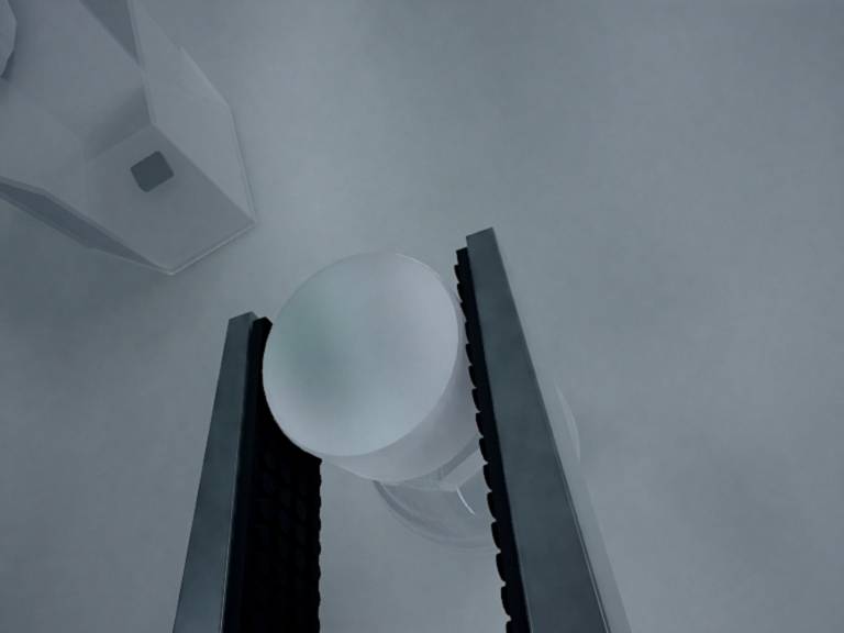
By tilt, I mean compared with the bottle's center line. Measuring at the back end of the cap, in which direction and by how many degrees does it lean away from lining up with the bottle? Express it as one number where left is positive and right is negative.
+11°

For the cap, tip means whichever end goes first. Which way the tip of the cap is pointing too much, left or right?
It points too much to the right.

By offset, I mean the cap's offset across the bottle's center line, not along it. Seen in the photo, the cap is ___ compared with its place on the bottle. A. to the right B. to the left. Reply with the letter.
B

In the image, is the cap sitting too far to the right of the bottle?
No

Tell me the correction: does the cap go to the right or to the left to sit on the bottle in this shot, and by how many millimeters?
To the right, 1.8 millimeters

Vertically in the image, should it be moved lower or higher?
Lower

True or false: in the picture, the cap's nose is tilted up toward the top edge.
False

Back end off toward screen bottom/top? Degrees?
Toward screen top, 9°

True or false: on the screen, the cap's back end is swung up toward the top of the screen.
True
